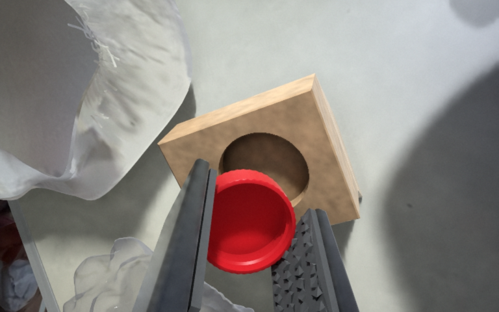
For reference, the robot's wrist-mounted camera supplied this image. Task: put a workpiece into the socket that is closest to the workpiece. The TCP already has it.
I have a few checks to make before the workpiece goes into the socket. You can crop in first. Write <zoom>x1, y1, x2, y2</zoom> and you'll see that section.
<zoom>150, 80, 360, 290</zoom>
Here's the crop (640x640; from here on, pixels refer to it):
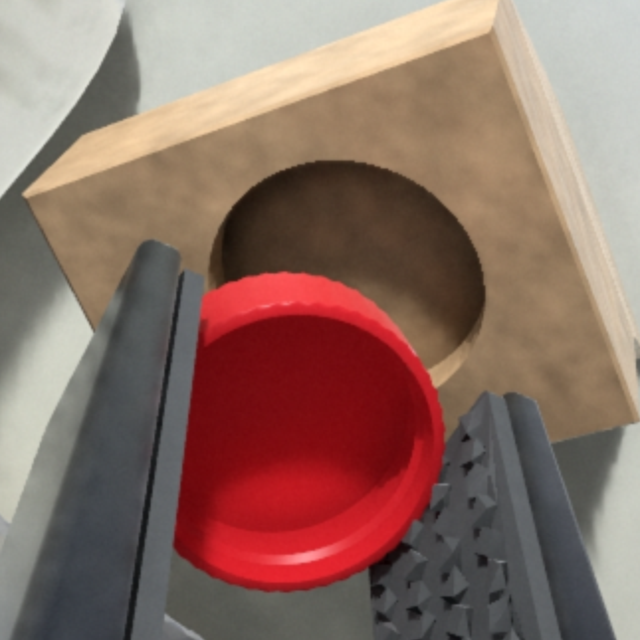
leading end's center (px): (278, 407)
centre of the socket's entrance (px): (344, 291)
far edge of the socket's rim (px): (301, 401)
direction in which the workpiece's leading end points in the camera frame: [-0.14, -0.24, 0.96]
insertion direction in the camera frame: [0.19, -0.41, 0.89]
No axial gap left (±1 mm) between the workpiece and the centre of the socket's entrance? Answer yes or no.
no
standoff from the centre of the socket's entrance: 32 mm
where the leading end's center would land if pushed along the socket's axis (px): (330, 275)
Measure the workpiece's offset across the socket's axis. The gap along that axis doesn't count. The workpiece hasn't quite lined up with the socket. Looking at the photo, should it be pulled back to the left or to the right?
It should be pulled back to the right.
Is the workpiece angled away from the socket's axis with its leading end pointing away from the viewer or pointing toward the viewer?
away
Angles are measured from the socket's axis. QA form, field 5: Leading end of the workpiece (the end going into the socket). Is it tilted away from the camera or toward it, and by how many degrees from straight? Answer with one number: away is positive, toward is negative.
16°
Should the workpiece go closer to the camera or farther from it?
Farther
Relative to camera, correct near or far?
Far
